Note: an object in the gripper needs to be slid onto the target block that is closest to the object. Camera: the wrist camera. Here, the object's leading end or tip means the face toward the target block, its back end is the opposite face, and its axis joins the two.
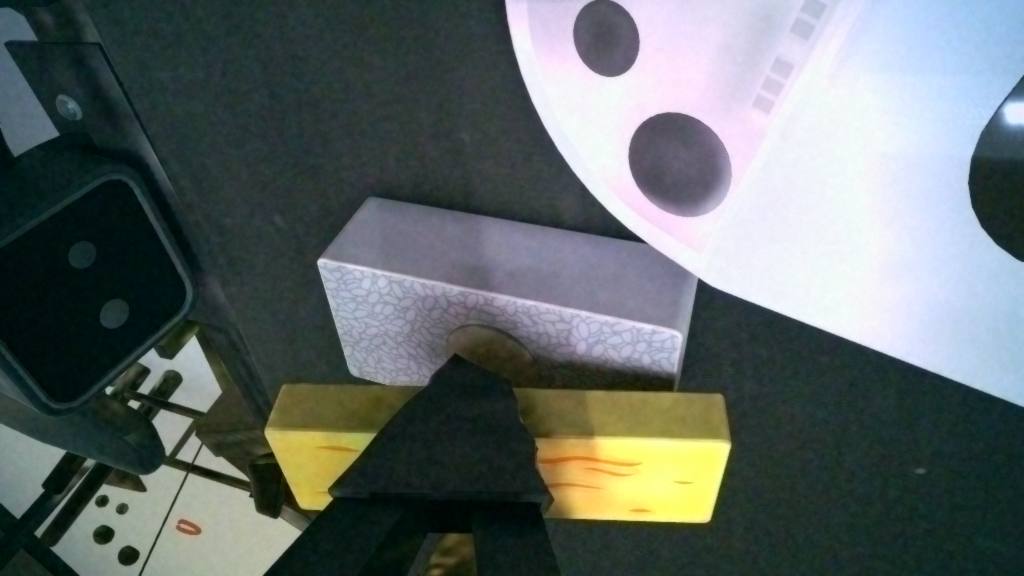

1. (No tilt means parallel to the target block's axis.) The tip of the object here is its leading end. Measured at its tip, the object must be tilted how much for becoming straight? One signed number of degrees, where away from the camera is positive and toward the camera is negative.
-5°

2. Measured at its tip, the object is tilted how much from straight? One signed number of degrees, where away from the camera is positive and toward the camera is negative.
+5°

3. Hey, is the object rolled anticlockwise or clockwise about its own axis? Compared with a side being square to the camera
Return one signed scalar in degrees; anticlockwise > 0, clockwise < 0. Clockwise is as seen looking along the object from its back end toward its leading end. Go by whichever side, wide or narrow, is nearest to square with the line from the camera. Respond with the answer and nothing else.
6

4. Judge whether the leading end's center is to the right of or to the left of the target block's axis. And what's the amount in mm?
Right, 7.0 mm

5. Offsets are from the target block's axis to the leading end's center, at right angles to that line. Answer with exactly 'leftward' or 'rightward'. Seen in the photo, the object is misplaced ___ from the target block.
rightward

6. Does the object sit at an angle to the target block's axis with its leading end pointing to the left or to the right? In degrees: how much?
Left, 15°

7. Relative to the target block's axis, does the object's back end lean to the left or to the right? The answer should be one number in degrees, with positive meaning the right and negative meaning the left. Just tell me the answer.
15

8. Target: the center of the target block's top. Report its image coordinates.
[489, 364]

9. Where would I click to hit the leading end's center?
[502, 428]

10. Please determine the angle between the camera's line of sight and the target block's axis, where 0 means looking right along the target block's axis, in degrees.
54°

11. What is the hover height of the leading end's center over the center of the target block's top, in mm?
11.9 mm

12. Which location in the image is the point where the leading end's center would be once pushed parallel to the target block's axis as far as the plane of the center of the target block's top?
[523, 378]

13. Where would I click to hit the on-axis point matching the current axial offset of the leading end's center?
[466, 412]
